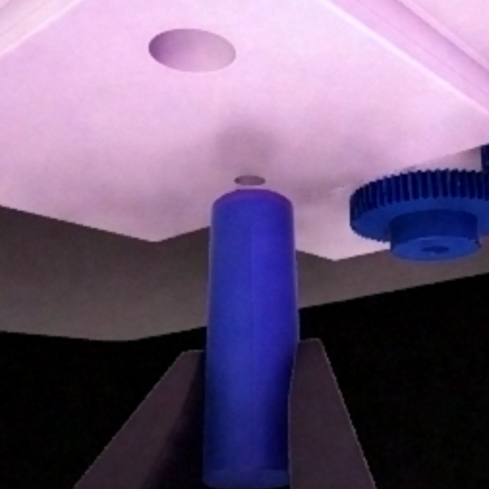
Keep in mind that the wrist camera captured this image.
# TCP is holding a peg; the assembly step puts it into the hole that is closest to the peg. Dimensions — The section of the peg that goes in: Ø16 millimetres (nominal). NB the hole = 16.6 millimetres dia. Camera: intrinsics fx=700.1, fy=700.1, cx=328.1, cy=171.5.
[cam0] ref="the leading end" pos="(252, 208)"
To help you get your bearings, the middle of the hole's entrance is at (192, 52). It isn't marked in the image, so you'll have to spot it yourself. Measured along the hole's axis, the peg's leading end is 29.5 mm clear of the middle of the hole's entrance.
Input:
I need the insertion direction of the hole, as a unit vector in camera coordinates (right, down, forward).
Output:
[-0.02, -0.93, 0.36]
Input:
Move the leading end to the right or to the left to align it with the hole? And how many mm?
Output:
left, 12.8 mm
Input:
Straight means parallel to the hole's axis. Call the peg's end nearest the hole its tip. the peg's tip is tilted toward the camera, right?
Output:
no
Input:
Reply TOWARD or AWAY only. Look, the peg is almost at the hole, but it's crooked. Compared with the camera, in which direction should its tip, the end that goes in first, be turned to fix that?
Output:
TOWARD
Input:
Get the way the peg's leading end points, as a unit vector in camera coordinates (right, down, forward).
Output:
[-0.07, -0.82, 0.56]
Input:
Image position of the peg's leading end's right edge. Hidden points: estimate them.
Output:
(293, 209)
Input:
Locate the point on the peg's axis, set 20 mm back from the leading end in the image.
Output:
(253, 304)
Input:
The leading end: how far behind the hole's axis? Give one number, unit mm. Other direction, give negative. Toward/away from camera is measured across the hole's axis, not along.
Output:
7.4
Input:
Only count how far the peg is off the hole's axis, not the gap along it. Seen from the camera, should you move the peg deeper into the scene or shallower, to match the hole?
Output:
Shallower
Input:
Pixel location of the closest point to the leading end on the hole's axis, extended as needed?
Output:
(184, 194)
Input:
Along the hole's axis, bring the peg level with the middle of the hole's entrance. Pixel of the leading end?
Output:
(255, 75)
